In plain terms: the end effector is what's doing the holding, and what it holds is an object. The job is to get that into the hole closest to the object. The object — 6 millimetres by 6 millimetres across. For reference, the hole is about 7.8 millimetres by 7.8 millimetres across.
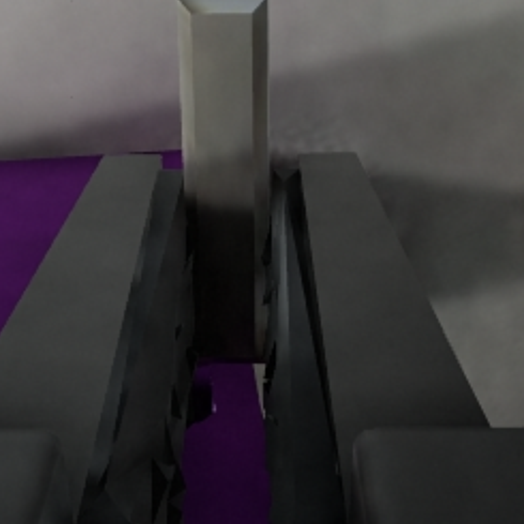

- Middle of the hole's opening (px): (168, 396)
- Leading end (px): (231, 352)
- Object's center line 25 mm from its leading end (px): (224, 21)
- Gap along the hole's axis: 7.0 mm
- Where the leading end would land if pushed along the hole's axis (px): (234, 422)
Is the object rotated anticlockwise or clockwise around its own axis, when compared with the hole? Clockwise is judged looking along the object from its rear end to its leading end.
Clockwise
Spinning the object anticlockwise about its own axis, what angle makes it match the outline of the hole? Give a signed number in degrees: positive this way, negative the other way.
+8
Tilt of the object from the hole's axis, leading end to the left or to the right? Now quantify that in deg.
Left, 1°
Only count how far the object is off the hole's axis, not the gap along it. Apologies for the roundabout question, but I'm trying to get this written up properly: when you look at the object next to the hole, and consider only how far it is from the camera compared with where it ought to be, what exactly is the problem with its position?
It's too close to the camera
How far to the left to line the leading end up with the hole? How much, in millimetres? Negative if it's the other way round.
+5.4
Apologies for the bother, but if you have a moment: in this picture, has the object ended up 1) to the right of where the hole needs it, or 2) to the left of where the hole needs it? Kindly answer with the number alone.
1
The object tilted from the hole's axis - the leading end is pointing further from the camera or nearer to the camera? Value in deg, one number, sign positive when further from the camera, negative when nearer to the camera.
-10
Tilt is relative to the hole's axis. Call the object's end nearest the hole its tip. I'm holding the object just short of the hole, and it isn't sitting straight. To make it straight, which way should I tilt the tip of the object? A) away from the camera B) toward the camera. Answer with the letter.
A
